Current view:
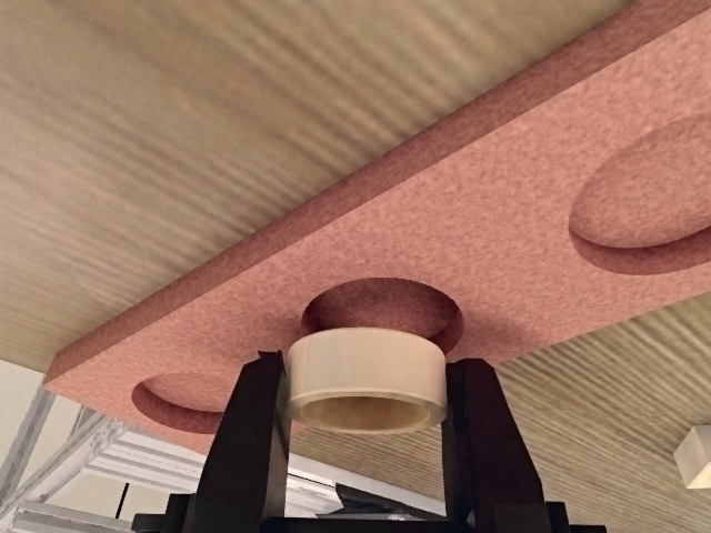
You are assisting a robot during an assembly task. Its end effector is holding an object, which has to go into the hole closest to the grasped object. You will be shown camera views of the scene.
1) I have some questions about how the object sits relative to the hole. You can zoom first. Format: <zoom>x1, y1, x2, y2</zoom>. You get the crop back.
<zoom>190, 123, 600, 533</zoom>
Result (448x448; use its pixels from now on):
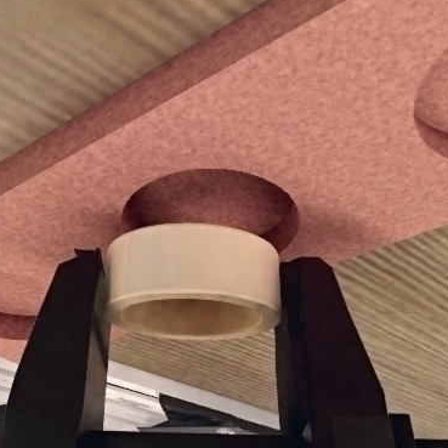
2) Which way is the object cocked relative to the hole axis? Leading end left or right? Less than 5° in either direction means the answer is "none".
none
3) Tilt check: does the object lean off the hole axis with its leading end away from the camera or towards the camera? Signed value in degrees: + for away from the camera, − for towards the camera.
-11
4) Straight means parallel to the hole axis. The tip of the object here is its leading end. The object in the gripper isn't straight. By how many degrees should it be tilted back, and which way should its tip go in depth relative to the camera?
11°, tip away from the camera
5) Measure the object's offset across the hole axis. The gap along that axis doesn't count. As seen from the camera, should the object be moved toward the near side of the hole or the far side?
far
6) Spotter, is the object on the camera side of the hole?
Yes
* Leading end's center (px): (192, 256)
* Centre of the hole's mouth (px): (209, 226)
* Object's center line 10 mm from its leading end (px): (191, 297)
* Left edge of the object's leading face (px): (107, 254)
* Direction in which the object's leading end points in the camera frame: [0.03, -0.86, 0.50]
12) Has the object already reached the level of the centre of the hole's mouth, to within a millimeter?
No
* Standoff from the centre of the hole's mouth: 9 mm
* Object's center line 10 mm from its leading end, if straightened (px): (192, 294)
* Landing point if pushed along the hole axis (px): (192, 223)
